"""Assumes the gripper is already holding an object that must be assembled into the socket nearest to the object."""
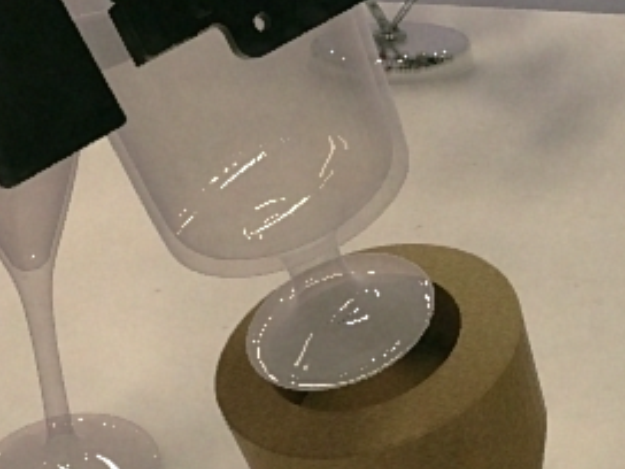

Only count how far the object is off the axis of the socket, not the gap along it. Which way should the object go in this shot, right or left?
It should go right.

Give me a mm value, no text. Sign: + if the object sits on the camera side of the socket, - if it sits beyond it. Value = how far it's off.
-6.0

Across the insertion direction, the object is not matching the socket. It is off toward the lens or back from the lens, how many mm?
Back from the lens, 6.0 mm.
